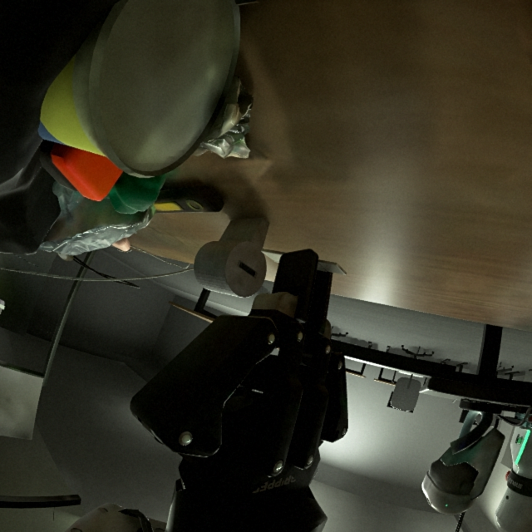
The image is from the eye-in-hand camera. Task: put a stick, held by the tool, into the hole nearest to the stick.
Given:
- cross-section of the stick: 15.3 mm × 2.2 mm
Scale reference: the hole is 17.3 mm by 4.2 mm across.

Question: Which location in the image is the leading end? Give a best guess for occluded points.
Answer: (268, 255)

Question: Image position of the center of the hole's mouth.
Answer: (247, 269)

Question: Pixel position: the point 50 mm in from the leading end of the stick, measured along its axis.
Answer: (332, 267)

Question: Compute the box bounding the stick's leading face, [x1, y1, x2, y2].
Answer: [260, 248, 276, 262]

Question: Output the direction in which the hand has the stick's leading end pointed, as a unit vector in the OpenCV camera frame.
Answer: [-0.65, -0.16, 0.75]

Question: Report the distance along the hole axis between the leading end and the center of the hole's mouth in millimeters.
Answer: 25.2 mm

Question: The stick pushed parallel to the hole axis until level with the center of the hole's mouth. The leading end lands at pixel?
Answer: (242, 254)

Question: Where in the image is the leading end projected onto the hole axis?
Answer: (273, 272)

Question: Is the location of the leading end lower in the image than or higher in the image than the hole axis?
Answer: Higher

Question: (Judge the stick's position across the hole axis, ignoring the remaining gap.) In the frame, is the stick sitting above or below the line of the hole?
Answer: Above

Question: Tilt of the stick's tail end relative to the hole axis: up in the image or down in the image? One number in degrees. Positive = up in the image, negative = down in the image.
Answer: -5.6

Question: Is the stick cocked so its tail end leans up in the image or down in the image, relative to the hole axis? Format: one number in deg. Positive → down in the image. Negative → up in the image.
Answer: +5.6

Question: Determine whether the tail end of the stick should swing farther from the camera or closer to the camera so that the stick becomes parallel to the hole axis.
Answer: Farther

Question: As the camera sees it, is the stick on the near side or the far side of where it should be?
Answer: the near side

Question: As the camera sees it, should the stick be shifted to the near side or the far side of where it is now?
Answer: the far side

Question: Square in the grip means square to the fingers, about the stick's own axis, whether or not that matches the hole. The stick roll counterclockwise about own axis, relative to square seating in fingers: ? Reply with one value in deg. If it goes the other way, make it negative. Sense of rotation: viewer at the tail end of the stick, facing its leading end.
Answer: +1.4

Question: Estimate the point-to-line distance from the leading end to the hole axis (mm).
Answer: 12.5 mm
